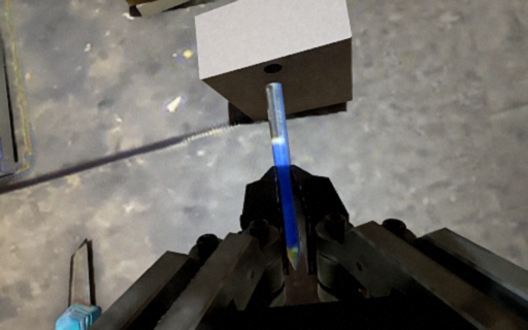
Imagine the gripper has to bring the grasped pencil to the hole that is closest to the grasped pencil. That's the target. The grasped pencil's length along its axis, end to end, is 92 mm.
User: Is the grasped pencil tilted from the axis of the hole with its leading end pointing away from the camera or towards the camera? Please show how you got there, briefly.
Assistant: If it were straight, the grasped pencil would be seen about 65° from end-on
It's seen about 74° from end-on
Its tail end leans 74 - 65 = 9° away from the camera, so its leading end points towards the camera
Answer: Towards
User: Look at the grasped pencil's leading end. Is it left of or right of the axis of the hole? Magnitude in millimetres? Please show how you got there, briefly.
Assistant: Leading end at (273, 85), hole at (272, 68)
Gap along the axis ≈ 7.0 mm
Pushed straight in, it lands at (271, 72)
Its miss has a component of 1.8 px left
Scale that way ≈ 2.04 px/mm
Offset = 1.8 / 2.04 = 0.9 mm
Answer: 0.9 mm left
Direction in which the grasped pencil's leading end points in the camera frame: [-0.12, -0.99, 0.00]
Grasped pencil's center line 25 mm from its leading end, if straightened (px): (279, 134)
